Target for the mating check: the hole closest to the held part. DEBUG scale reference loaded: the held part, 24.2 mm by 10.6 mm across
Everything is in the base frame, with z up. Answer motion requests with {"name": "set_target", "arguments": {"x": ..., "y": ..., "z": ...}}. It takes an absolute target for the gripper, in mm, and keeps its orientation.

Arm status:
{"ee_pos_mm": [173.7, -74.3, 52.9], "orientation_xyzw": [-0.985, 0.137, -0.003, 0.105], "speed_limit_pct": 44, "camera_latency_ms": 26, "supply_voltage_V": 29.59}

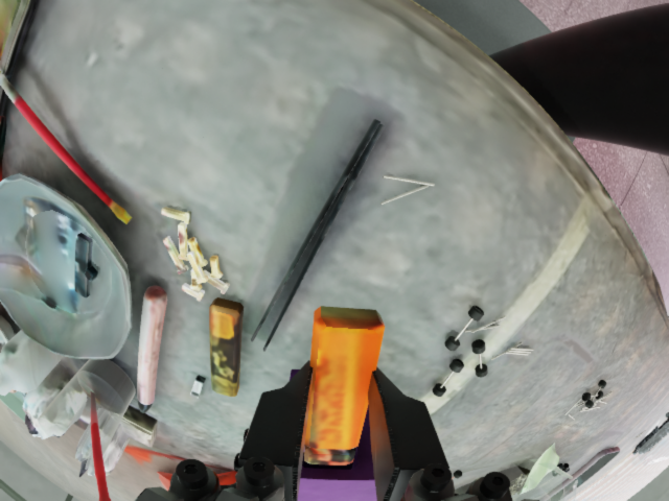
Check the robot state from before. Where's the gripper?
[173.7, -74.3, 52.9]
